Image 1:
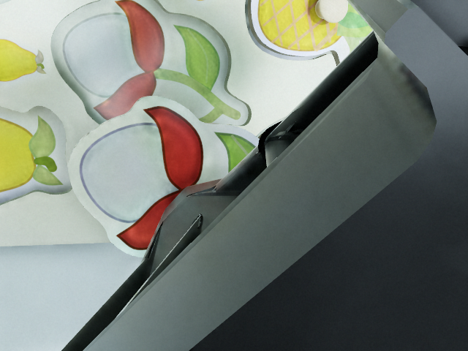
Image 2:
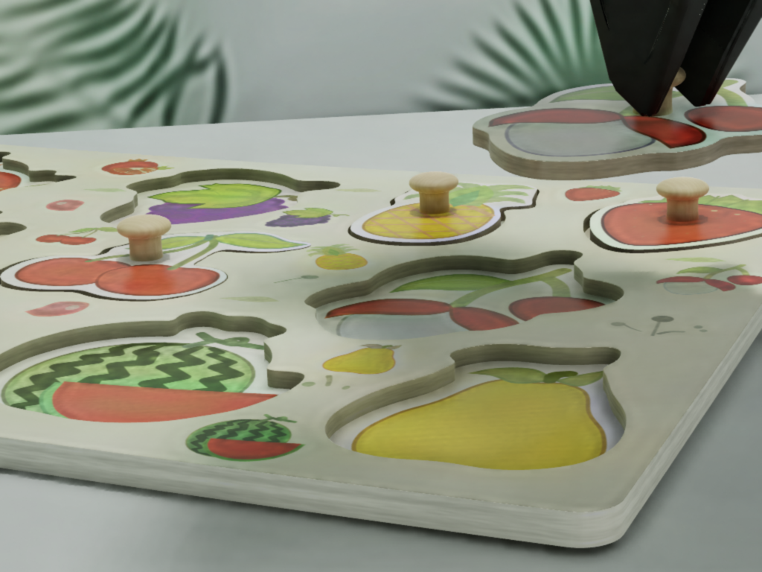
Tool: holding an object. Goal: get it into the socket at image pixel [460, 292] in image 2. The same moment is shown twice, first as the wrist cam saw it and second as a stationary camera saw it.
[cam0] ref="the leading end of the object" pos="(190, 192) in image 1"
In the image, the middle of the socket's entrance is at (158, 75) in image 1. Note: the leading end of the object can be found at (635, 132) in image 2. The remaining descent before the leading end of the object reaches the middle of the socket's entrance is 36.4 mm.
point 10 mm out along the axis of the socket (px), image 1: (164, 75)
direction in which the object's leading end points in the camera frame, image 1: [-0.29, -0.19, 0.94]
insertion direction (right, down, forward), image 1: [-0.37, -0.17, 0.92]
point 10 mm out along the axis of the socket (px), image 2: (459, 248)
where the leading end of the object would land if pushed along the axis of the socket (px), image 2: (632, 301)
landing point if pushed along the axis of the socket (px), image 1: (164, 174)

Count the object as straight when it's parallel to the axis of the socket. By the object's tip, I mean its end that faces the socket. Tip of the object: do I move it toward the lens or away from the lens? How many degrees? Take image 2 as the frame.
Toward the lens, 5°

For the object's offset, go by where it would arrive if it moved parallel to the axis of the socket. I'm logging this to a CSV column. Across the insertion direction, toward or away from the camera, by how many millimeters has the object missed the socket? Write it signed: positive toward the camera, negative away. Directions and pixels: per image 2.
7.4

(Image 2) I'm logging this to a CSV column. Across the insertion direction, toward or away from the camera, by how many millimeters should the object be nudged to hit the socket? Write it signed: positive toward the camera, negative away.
-7.4
